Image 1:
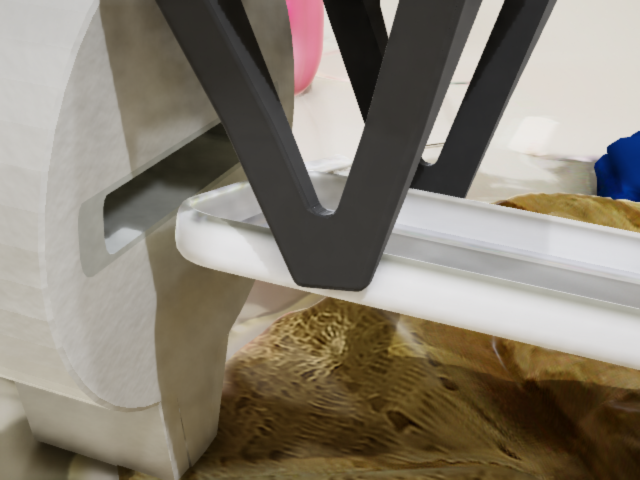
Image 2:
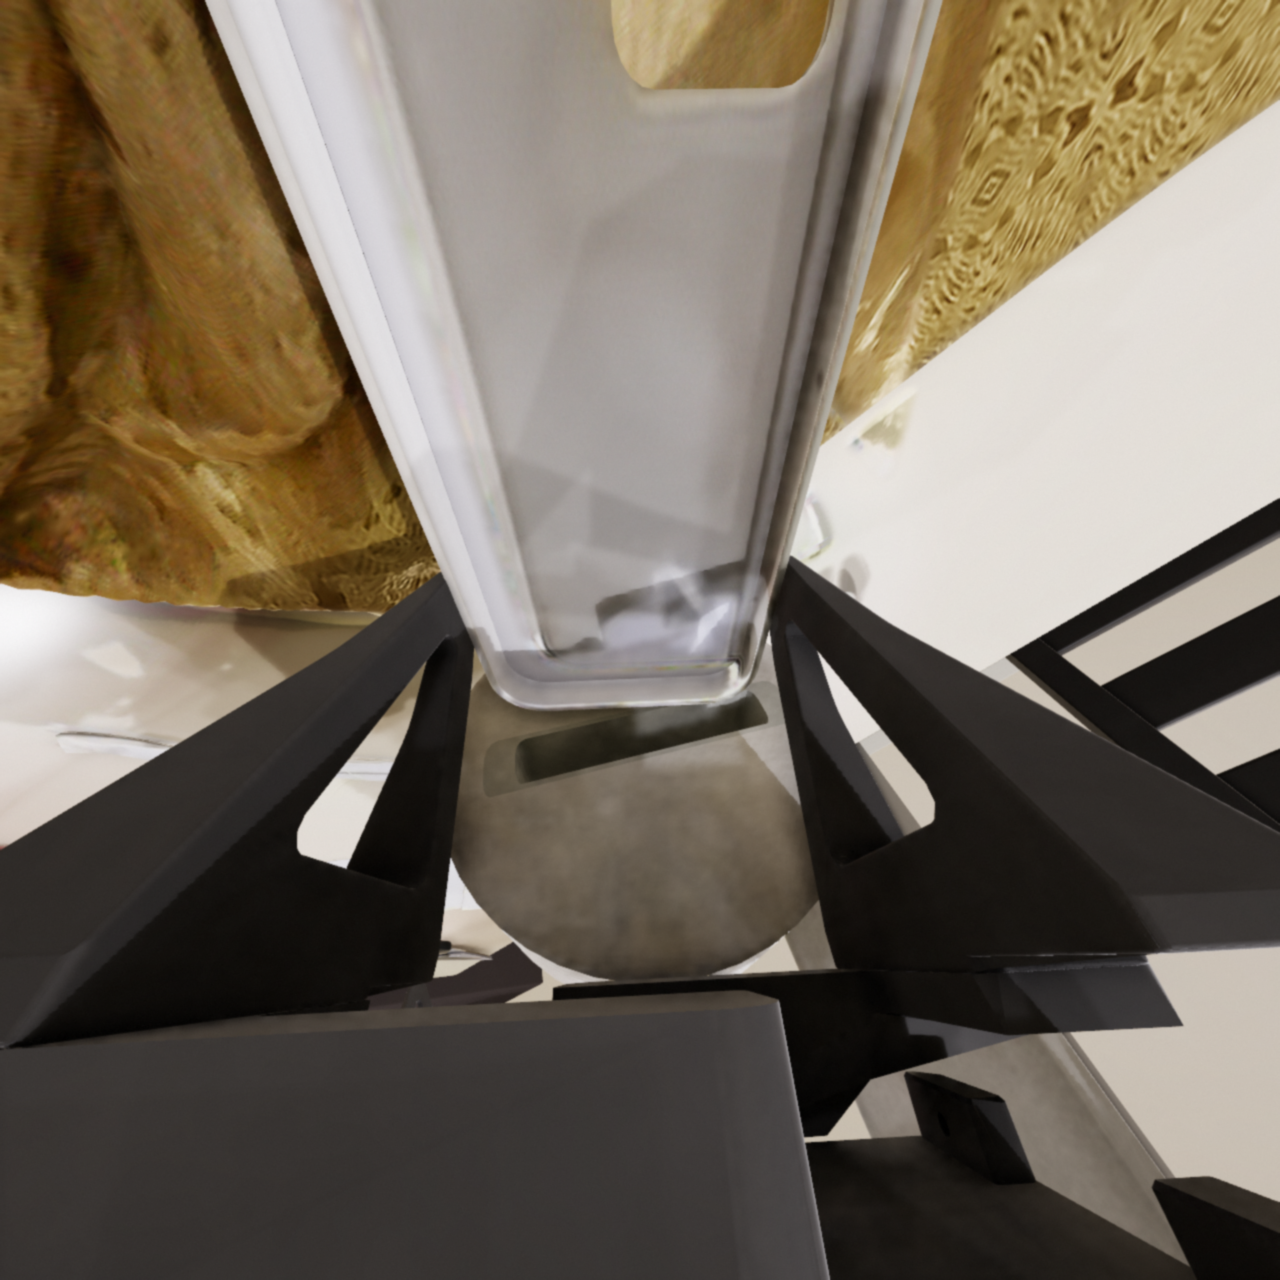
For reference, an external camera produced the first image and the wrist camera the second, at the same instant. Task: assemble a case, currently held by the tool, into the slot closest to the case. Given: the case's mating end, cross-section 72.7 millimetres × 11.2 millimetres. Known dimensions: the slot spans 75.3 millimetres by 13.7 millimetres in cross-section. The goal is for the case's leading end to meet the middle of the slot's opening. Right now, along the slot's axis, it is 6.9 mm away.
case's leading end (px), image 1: (228, 203)
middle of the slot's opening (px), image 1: (195, 166)
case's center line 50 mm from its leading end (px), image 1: (432, 247)
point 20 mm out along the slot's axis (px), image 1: (273, 182)
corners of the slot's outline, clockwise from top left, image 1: (102, 198), (265, 93), (264, 143), (105, 260)
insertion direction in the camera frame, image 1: [-0.92, -0.20, 0.33]
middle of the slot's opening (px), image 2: (644, 731)
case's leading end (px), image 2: (626, 695)
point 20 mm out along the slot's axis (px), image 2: (645, 689)
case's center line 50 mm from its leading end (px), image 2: (618, 551)
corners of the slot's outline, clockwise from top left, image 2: (512, 741), (751, 687), (771, 722), (516, 785)
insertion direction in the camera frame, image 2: [0.00, 0.71, 0.71]
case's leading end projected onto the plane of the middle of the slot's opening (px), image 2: (626, 709)
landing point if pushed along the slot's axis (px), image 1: (202, 198)

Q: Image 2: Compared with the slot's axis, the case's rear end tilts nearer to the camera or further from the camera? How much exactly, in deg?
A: further, 0.2°

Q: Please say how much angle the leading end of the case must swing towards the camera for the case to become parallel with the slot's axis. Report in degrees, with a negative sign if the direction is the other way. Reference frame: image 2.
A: -0.2

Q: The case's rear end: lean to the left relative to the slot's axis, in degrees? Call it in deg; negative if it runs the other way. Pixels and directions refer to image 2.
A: +1.0

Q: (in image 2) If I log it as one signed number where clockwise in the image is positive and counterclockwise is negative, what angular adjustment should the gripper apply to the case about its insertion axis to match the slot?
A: -13.0°

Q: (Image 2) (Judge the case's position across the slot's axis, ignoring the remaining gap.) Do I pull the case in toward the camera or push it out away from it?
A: Pull it in toward the camera, 8 mm.

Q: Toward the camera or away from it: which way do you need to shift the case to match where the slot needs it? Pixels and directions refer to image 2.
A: Toward

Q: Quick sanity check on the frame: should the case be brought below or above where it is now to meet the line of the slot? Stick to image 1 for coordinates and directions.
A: Above
